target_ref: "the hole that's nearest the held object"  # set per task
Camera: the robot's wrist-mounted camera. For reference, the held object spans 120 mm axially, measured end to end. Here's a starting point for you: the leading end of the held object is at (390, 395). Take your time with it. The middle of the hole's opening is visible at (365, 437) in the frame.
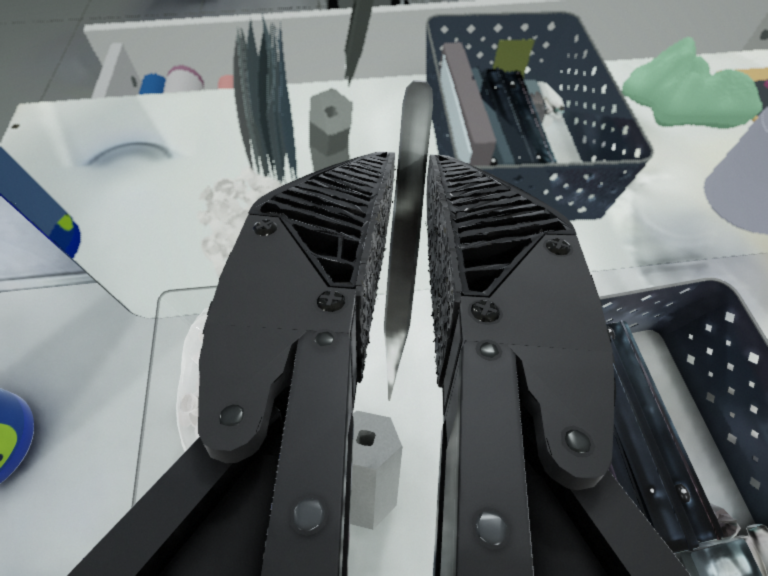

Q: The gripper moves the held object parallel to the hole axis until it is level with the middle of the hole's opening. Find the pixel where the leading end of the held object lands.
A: (386, 445)
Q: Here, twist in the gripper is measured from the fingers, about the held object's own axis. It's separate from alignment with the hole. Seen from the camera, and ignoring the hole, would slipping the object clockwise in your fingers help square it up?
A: No
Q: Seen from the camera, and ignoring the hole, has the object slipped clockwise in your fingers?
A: Yes
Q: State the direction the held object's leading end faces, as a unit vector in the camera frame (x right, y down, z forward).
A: [-0.06, 0.85, 0.53]
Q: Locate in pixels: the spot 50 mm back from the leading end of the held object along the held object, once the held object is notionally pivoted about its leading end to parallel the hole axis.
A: (397, 295)
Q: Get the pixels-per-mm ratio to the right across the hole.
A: 2.2
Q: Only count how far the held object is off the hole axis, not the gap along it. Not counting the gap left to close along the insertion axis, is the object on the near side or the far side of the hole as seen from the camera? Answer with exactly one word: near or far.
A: near
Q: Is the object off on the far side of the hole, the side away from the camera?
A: No
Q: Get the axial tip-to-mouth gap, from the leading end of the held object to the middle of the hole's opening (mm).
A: 32.0 mm
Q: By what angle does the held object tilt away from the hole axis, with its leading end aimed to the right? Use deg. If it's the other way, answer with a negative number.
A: -1
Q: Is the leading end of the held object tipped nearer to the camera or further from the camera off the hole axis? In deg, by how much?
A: Nearer, 1°
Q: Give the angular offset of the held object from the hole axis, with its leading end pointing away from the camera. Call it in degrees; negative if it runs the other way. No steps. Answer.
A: -1
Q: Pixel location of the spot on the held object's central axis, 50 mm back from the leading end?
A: (399, 294)
